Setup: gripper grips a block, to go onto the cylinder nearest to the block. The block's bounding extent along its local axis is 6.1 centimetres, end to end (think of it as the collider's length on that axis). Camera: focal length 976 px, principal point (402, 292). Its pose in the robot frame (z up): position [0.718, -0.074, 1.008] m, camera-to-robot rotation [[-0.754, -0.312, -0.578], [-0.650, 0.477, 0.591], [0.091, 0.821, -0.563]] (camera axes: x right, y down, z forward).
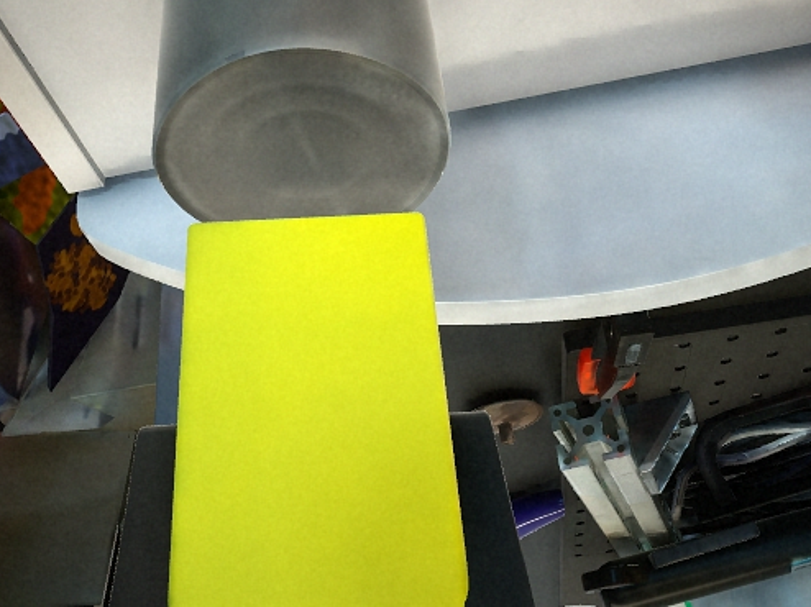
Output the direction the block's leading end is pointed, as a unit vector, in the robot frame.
[-0.01, -0.01, -1.00]
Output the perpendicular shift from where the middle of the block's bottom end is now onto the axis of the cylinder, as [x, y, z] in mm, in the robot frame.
[1.4, -1.1, 0.0]
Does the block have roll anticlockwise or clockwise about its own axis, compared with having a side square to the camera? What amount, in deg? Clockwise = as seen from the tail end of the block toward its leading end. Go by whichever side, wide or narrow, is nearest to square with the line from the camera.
anticlockwise, 2 deg
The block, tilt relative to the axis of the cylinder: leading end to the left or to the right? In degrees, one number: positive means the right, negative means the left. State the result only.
+1
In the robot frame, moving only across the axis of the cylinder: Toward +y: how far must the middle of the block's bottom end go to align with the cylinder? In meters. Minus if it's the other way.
-0.0011
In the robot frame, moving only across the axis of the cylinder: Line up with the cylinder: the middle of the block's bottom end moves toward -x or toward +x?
+x
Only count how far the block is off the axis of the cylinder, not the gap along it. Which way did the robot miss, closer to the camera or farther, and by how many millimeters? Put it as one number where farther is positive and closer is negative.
+1.7 mm
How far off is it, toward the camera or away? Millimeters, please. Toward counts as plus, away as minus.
-1.7 mm
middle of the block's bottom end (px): (312, 281)
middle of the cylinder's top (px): (303, 158)
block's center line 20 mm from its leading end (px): (317, 411)
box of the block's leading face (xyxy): [186, 208, 424, 343]
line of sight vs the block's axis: 55 deg
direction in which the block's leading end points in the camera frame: [-0.08, -0.82, 0.56]
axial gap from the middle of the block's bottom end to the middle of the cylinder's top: 0.0212 m
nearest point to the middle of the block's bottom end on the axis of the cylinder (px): (309, 274)
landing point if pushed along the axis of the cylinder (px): (306, 166)
